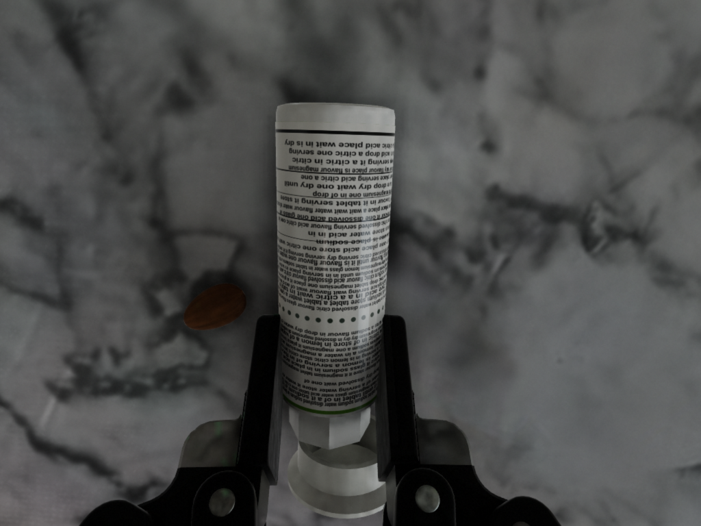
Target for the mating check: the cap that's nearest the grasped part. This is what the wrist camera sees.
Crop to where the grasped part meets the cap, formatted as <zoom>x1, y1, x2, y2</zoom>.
<zoom>110, 146, 490, 526</zoom>
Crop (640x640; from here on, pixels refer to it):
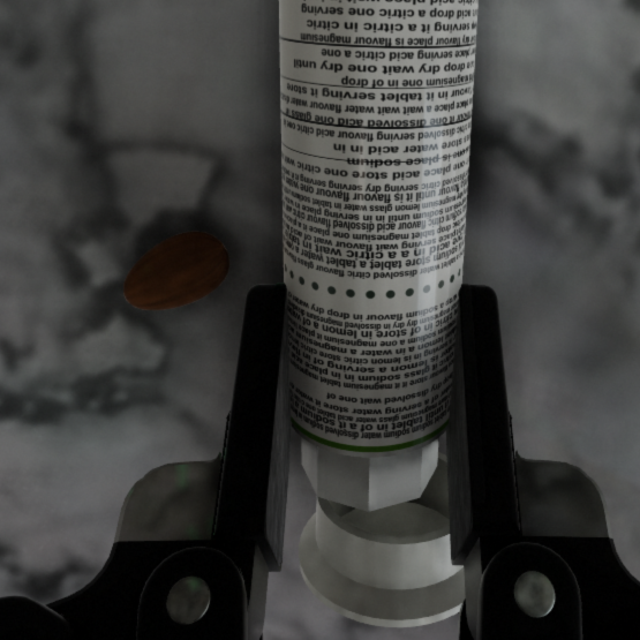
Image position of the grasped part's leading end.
[369, 465]
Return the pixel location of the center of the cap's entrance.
[397, 488]
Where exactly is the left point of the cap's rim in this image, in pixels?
[326, 486]
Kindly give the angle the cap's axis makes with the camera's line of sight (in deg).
55
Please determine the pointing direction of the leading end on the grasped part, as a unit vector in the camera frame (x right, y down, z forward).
[-0.03, 0.96, 0.28]
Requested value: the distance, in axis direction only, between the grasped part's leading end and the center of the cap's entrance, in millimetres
4.7
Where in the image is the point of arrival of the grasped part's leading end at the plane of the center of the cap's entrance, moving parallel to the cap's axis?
[369, 488]
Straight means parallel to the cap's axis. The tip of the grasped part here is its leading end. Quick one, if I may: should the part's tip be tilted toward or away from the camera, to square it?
Toward
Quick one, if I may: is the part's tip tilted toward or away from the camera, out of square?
Away
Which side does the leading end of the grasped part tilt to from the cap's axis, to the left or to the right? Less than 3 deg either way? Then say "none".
none
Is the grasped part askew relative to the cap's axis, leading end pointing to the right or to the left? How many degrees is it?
0 deg
